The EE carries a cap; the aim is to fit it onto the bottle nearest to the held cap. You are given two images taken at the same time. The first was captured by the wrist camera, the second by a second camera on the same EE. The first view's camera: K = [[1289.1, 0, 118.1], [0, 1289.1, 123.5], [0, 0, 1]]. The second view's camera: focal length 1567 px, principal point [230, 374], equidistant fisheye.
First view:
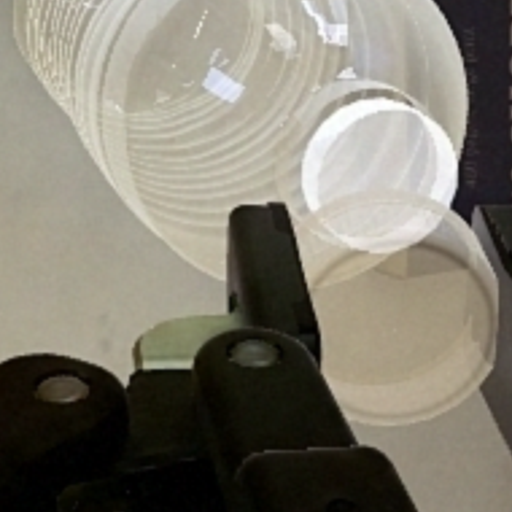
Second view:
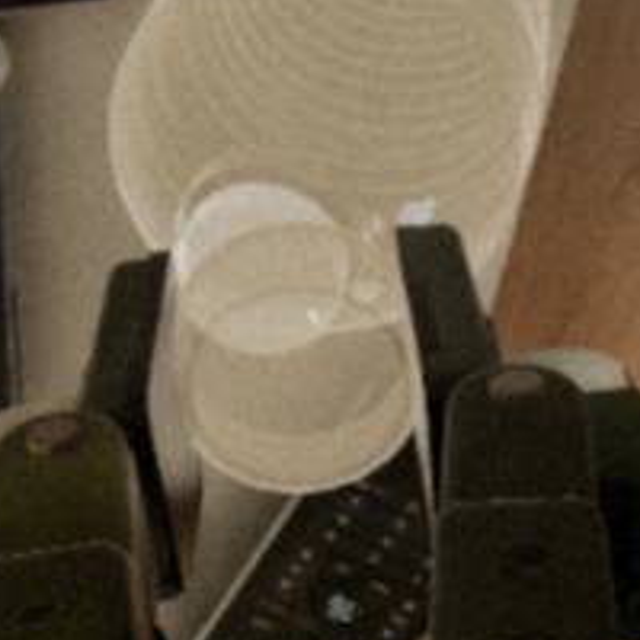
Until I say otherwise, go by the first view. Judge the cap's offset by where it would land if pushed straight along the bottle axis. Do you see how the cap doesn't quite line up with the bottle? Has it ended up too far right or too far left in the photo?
It's ended up too far left.
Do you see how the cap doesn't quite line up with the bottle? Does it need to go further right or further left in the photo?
It needs to go further right.
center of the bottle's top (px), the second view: [254, 283]
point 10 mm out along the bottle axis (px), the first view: [417, 201]
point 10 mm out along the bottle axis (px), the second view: [236, 326]
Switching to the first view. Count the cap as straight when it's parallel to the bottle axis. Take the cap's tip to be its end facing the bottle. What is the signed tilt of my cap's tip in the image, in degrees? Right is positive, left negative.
12.3°
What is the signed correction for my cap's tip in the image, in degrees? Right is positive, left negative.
-12.3°
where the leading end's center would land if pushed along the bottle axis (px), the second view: [333, 233]
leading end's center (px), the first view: [378, 289]
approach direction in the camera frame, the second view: [0.23, -0.57, 0.79]
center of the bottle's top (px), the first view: [388, 181]
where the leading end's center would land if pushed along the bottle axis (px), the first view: [315, 233]
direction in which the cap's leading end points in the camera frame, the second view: [0.03, -0.49, 0.87]
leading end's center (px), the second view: [296, 337]
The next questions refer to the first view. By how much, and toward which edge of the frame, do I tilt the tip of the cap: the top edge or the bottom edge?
4.9° toward the bottom edge
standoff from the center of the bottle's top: 23.0 mm
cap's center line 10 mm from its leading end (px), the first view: [393, 326]
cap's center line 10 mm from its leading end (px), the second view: [297, 382]
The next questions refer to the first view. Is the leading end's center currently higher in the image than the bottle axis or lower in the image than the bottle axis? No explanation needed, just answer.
lower
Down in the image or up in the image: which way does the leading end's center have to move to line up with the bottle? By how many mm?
7.1 mm up
